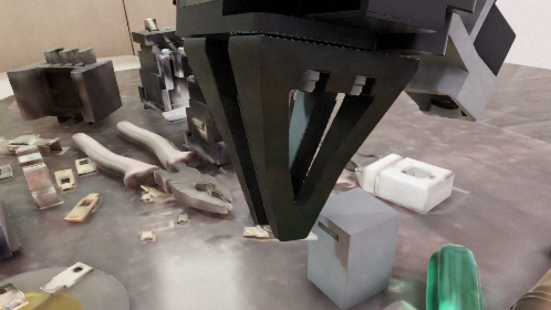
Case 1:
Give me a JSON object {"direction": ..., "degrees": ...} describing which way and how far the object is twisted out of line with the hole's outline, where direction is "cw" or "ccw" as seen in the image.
{"direction": "ccw", "degrees": 7}

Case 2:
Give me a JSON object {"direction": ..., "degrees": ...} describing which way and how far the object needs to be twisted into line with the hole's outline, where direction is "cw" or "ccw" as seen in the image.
{"direction": "cw", "degrees": 7}

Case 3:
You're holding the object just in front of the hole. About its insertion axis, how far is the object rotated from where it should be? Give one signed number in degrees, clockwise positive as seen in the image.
-7°

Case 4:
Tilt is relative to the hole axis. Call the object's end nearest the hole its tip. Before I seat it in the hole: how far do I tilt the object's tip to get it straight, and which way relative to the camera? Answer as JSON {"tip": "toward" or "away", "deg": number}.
{"tip": "toward", "deg": 13}

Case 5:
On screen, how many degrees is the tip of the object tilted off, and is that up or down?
19°, down

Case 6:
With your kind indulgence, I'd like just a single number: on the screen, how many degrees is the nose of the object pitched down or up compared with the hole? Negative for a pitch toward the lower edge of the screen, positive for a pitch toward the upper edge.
-19°

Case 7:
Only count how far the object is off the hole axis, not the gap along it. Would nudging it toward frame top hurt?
Yes
